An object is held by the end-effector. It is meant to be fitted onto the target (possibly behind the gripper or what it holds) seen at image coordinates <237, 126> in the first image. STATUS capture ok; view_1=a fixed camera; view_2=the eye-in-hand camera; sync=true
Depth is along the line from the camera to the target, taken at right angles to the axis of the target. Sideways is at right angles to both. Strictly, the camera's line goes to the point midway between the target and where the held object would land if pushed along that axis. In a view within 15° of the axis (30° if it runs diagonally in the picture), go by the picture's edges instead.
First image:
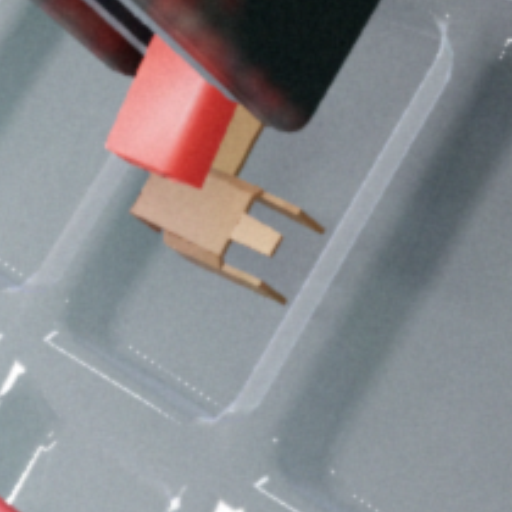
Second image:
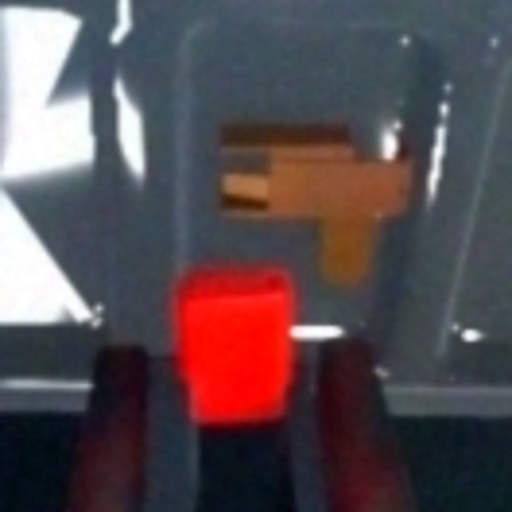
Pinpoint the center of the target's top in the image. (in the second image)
(346, 249)

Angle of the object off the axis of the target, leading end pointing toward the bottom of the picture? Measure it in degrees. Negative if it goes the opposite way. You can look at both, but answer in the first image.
-7.1

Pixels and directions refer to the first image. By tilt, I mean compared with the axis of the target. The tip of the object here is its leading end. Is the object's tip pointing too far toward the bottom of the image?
No

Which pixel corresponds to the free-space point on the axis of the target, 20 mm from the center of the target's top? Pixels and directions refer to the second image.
(376, 416)

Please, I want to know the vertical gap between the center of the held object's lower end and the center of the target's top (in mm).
13.7 mm

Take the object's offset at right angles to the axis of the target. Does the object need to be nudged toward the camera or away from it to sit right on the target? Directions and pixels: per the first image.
Away from it

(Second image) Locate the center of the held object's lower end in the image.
(234, 330)

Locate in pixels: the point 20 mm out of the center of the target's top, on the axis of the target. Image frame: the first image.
(84, 2)

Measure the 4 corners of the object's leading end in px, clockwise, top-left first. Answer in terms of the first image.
(197, 27), (272, 50), (209, 196), (136, 166)

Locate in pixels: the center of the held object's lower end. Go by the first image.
(203, 109)

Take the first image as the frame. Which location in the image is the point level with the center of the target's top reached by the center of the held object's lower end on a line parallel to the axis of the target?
(308, 194)

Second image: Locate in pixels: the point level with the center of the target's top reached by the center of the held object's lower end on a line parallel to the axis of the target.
(230, 223)

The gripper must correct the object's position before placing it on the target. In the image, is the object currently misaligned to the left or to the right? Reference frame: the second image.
To the left

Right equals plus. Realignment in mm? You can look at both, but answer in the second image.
9.6 mm

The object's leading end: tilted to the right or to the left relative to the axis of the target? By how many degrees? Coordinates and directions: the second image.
left, 1.5 degrees
